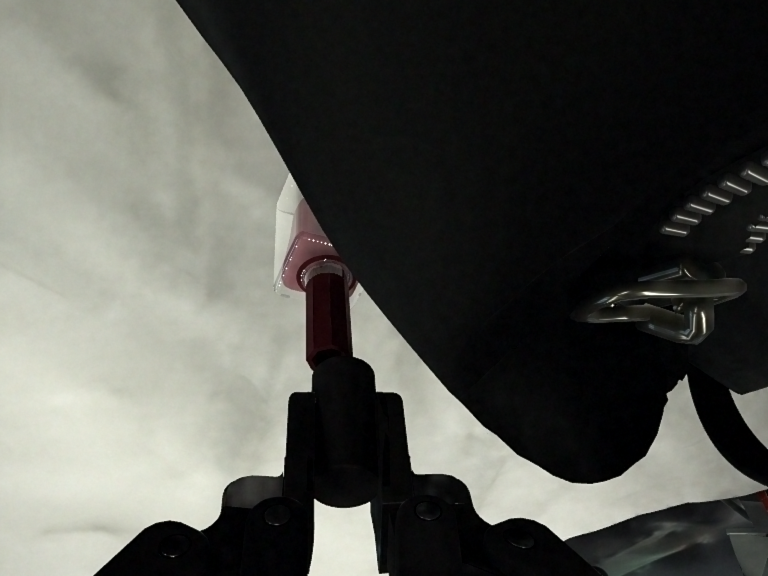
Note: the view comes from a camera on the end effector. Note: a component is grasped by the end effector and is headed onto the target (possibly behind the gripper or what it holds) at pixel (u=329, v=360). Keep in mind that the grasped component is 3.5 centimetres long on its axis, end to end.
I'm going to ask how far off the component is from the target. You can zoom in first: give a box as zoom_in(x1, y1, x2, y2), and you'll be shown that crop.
zoom_in(210, 300, 460, 550)
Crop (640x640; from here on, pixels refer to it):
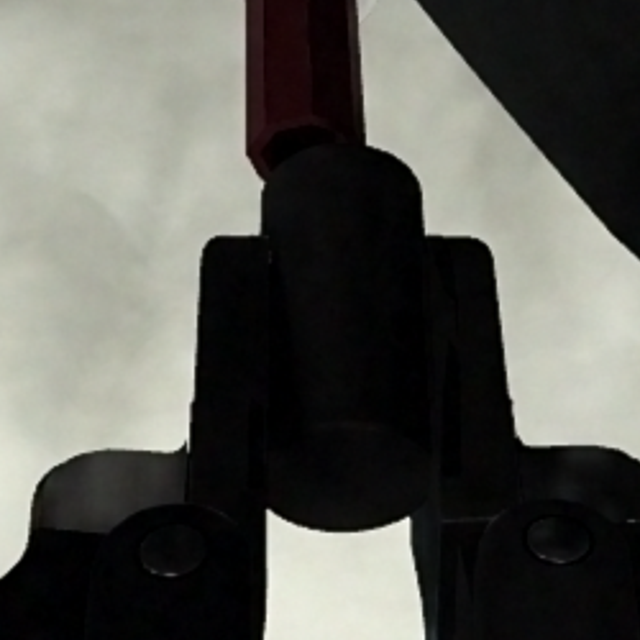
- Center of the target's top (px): (306, 154)
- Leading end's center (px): (341, 197)
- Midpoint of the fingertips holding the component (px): (339, 321)
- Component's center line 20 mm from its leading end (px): (344, 351)
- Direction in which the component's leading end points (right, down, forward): [-0.06, -0.64, 0.77]

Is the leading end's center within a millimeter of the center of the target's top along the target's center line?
No
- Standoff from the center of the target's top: 4.4 mm
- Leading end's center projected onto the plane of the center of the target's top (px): (340, 164)

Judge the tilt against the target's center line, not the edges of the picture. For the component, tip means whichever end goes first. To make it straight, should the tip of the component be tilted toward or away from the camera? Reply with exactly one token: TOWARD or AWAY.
TOWARD

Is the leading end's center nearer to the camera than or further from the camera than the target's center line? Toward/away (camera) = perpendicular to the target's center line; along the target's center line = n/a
Further

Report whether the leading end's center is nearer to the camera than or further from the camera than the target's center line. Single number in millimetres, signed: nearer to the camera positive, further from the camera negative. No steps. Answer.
-2.1
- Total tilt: 6°
